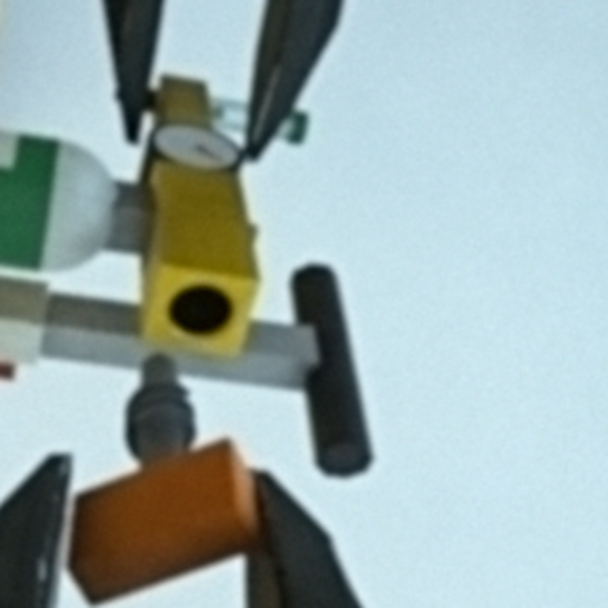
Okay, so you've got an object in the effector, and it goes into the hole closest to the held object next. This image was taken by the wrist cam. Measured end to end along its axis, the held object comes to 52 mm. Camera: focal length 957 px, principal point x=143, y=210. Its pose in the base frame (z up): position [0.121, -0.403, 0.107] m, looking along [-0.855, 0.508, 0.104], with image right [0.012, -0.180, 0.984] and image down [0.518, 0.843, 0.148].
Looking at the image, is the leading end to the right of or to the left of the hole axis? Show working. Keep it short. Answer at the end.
Leading end at x=159, y=357, hole at x=200, y=312
Gap along the axis ≈ 13.5 mm
Pushed straight in, it lands at x=158, y=312
Its miss has a component of 42.7 px to the left
Scale that way ≈ 5.12 px/mm
Offset = 42.7 / 5.12 = 8.3 mm
Final answer: Left
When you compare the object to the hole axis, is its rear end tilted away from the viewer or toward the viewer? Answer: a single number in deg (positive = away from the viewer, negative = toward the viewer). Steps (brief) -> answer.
Leading end at x=159, y=357
50 mm back along its center line: x=162, y=550
If it were straight, that would be at x=164, y=591
The difference has a component of 37.0 px toward the viewer
At about 4.84 px/mm, that's 37.0 / 4.84 = 7.6 mm
Its rear end leans asin(7.6 / 50) = 9° that way, so its leading end points away from the viewer
Final answer: -9
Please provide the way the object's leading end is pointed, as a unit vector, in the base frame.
[-0.99, 0.15, 0.05]
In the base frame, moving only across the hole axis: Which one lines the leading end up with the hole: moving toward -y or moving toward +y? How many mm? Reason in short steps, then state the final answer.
Move to the right ≈ 8.4 mm, along [0.01, -0.24, 0.97]
Move away from the viewer ≈ 0.4 mm, along [0.00, 0.97, 0.24]
y: 8.4 × -0.24 + 0.4 × 0.97 = -1.6 mm
Final answer: 1.6 mm -y
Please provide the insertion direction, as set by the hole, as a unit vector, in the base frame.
[-1.00, 0.00, 0.01]
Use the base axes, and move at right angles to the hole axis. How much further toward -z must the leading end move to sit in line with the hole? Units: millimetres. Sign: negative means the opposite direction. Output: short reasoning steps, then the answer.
Move to the right ≈ 8.4 mm, along [0.01, -0.24, 0.97]
Move away from the viewer ≈ 0.4 mm, along [0.00, 0.97, 0.24]
z: 8.4 × 0.97 + 0.4 × 0.24 = 8.2 mm
Final answer: -8.2
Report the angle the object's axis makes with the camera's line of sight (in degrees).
31
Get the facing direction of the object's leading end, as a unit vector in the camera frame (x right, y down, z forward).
[0.01, -0.38, 0.93]
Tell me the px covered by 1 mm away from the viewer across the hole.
4.1
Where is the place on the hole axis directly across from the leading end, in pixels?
x=204, y=357
